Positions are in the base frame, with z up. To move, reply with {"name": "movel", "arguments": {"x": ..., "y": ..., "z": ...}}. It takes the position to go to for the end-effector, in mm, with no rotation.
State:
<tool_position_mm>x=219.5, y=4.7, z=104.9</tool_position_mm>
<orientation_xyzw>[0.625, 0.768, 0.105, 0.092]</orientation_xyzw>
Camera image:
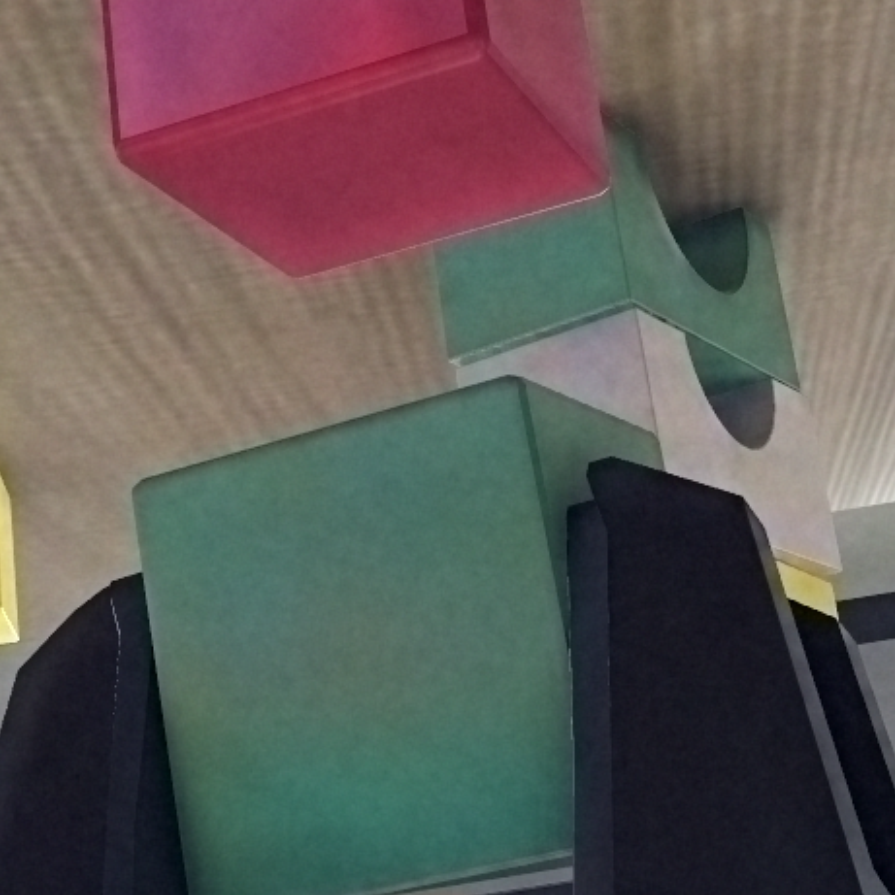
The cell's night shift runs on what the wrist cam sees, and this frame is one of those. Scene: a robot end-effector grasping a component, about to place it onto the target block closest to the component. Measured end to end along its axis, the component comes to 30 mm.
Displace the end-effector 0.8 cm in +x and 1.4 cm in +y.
{"name": "movel", "arguments": {"x": 227.5, "y": 18.7, "z": 104.9}}
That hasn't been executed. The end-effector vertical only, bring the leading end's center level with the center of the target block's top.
{"name": "movel", "arguments": {"x": 219.5, "y": 4.7, "z": 83.2}}
